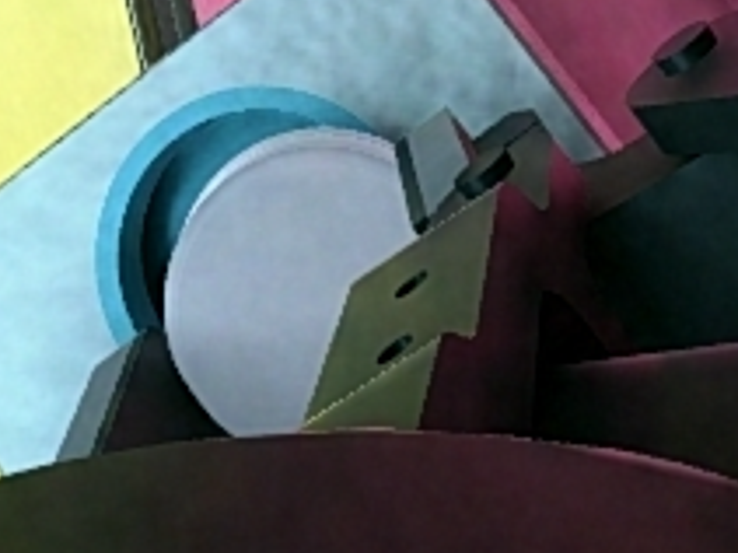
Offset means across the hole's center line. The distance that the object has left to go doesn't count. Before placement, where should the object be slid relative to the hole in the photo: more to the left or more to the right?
It should be slid more to the left.

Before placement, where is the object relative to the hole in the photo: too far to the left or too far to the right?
It's too far to the right.

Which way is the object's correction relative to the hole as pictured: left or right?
Left

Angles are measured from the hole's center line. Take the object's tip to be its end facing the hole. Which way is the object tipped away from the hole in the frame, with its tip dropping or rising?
rising

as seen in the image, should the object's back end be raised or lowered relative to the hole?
it should be raised.

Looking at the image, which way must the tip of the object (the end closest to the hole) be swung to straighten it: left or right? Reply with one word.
right

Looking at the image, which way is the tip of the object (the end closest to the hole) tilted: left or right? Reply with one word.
left

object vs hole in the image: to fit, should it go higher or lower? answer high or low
high

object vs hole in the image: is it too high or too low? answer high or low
low

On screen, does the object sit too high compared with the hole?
No
